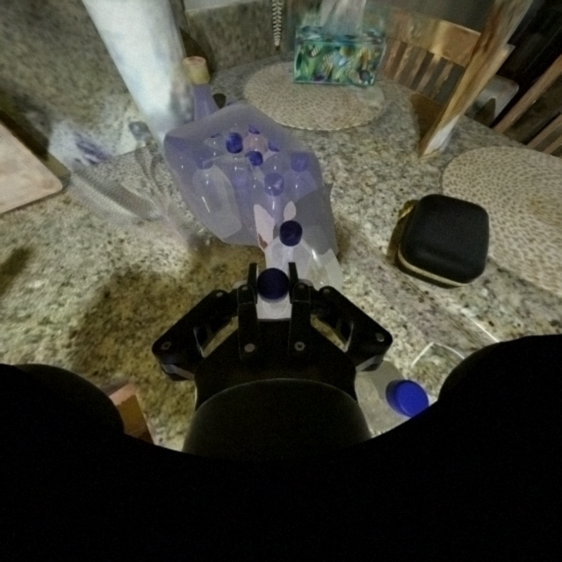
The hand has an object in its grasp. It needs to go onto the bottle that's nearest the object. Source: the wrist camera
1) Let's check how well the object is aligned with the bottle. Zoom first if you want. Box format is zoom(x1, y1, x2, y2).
zoom(220, 250, 320, 350)
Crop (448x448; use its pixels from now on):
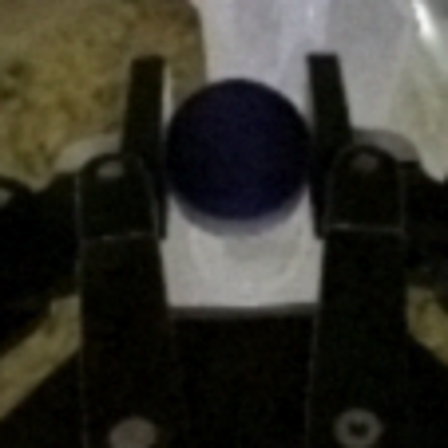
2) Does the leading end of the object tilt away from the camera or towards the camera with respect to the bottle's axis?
away
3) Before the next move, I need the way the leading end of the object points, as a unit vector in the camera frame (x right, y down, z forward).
[-0.02, 0.32, 0.95]
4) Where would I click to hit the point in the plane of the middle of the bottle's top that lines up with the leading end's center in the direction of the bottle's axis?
[240, 212]
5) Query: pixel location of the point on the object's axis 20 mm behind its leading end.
[236, 143]
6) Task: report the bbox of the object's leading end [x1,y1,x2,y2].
[167, 106, 308, 241]
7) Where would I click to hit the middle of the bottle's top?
[248, 211]
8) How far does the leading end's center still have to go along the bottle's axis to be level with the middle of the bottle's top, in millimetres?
Unclear from this far: probably 8 to 30 mm. A closer look would help.
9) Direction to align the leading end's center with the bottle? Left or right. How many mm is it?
right, 2 mm
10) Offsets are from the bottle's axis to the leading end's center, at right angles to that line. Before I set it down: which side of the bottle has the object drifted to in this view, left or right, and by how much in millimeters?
Left, 2 millimeters
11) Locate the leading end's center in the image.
[238, 171]
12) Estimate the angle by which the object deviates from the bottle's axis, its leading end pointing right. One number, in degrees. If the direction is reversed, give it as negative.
0
